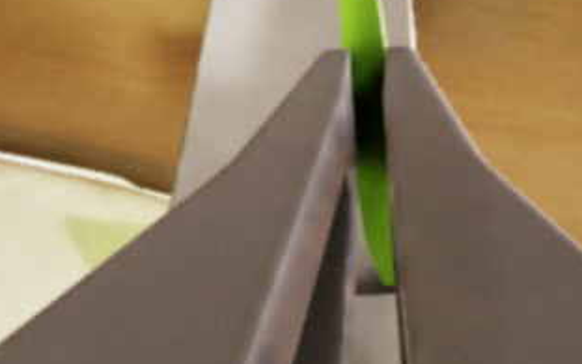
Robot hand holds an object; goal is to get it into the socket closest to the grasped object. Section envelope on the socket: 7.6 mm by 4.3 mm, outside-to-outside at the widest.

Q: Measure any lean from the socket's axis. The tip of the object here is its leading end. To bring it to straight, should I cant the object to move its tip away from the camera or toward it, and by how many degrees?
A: Tip away from the camera, 10.5°
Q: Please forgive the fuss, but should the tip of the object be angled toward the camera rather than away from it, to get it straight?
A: No
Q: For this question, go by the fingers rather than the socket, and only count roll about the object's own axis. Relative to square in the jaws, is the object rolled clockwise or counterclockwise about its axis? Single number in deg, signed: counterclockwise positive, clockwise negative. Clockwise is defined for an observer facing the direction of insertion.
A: -9.4
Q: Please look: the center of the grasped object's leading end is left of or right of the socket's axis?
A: Right
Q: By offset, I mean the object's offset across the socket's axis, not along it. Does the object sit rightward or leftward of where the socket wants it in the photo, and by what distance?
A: Rightward, 2.6 mm
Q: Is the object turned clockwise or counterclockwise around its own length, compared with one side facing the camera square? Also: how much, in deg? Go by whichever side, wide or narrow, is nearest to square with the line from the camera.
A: Clockwise, 15.4°
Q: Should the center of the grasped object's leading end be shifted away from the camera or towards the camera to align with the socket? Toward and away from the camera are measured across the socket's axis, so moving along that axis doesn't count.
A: Away
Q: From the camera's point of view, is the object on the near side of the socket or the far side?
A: The near side.
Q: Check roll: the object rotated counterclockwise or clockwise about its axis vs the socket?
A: Clockwise
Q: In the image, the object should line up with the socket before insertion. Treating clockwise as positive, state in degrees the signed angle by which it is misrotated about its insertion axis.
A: +9.6°
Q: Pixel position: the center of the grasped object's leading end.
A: (391, 279)
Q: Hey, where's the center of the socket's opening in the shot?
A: (371, 280)
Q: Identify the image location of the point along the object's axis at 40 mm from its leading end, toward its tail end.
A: (355, 18)
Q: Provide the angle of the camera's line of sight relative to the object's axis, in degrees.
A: 45.0°
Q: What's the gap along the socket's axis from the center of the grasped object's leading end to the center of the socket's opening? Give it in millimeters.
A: 2.5 mm
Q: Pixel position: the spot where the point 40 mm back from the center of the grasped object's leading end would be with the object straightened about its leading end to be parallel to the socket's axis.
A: (357, 57)
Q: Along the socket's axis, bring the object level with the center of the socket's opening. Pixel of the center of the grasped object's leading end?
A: (393, 291)
